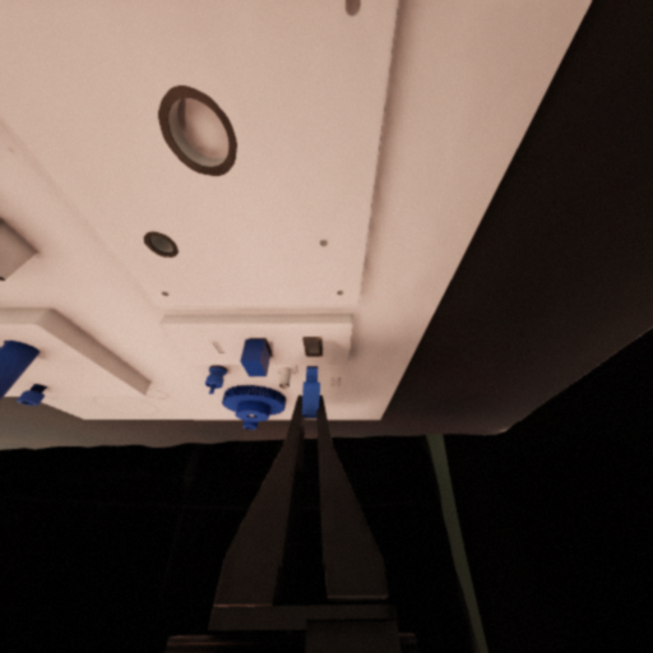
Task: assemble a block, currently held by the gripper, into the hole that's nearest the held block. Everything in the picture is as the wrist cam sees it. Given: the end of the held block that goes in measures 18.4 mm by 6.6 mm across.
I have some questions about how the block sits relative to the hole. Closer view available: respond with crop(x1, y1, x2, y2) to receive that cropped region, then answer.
crop(230, 290, 370, 430)
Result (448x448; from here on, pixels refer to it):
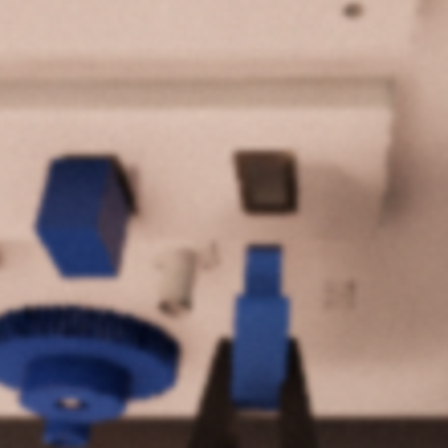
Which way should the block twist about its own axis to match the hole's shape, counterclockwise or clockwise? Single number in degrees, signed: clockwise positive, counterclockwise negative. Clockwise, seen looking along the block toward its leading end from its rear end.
-6
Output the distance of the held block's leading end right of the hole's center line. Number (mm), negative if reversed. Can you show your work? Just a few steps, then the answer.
Leading end at x=262, y=261, hole at x=267, y=184
Gap along the axis ≈ 21.0 mm
Pushed straight in, it lands at x=266, y=168
Its miss has a component of 1.6 px left
Scale that way ≈ 4.81 px/mm
Offset = 1.6 / 4.81 = 0.3 mm
=> -0.3
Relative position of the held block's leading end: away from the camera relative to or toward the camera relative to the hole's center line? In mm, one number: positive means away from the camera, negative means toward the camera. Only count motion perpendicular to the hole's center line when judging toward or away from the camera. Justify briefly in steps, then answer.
Leading end at x=262, y=261, hole at x=267, y=184
Gap along the axis ≈ 21.0 mm
Pushed straight in, it lands at x=266, y=168
Its miss has a component of 15.5 px toward the camera
Scale that way ≈ 2.65 px/mm
Offset = 15.5 / 2.65 = 5.8 mm
=> -5.8
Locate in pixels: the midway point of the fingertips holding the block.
x=261, y=354
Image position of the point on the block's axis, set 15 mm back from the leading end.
x=259, y=341
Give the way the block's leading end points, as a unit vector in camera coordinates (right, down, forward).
[0.01, -0.87, 0.49]
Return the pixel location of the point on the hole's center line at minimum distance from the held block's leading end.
x=263, y=275
